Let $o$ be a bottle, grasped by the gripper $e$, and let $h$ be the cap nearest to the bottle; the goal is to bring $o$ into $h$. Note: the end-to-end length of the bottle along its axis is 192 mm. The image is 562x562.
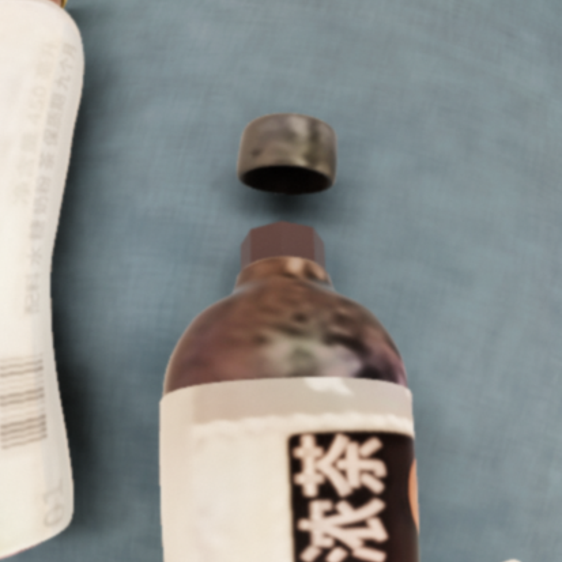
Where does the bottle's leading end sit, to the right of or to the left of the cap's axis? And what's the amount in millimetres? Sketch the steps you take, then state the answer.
Leading end at (282, 243), cap at (285, 180)
Gap along the axis ≈ 20.8 mm
Pushed straight in, it lands at (287, 180)
Its miss has a component of 2.0 px right
Scale that way ≈ 3.56 px/mm
Offset = 2.0 / 3.56 = 0.6 mm
Answer: right, 0.6 mm
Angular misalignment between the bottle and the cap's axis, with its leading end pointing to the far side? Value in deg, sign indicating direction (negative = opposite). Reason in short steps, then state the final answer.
If it were straight, the bottle would be seen about 75° from end-on
It's seen about 56° from end-on
Its rear end leans 75 - 56 = 19° to the near side, so its leading end points to the far side
Answer: +19
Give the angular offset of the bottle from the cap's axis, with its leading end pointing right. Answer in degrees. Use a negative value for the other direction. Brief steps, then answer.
Leading end at (282, 243)
50 mm back along its center line: (286, 403)
If it were straight, that would be at (270, 409)
The difference has a component of 15.2 px right
At about 3.68 px/mm, that's 15.2 / 3.68 = 4.1 mm
Its rear end leans asin(4.1 / 50) = 5° that way, so its leading end points left
Answer: -5
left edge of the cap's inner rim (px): (242, 178)
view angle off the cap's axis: 68°
